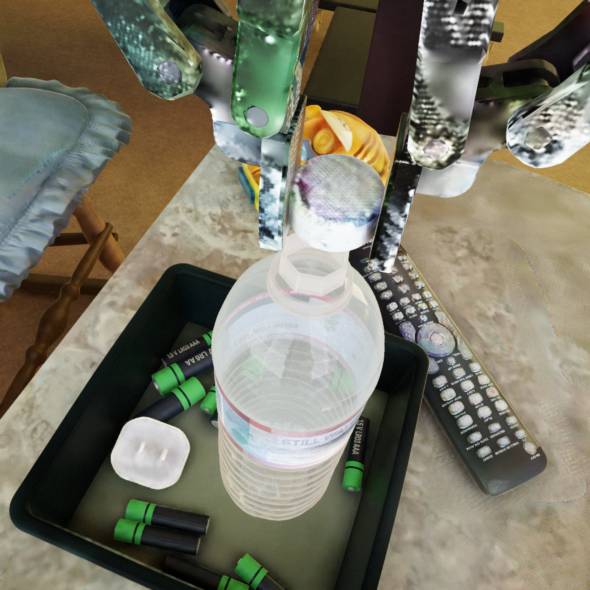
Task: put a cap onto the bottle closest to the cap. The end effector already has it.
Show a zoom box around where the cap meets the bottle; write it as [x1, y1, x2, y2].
[250, 150, 420, 320]
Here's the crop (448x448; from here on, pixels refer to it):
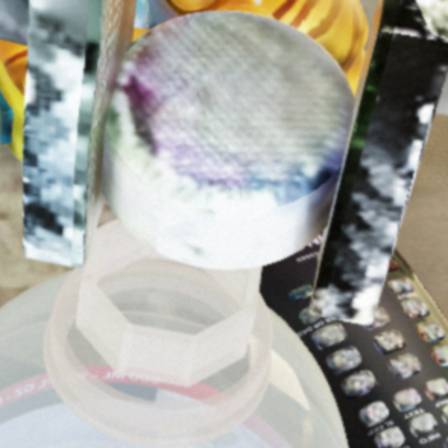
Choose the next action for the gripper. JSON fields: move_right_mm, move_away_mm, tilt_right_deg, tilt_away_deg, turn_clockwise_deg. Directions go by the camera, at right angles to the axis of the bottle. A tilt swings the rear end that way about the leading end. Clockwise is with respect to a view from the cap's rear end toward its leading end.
{"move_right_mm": -3.0, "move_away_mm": -3.3, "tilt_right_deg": 2, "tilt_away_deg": 10, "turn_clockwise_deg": 0}
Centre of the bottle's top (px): (172, 272)
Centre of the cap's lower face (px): (221, 165)
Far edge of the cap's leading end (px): (239, 69)
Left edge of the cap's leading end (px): (99, 144)
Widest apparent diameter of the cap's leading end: 249 px
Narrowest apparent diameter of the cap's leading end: 201 px
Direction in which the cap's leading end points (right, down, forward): [-0.03, 0.47, 0.88]
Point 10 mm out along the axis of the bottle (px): (184, 211)
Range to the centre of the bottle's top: 16.5 cm
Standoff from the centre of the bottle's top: 14.7 mm
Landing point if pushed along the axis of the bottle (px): (202, 256)
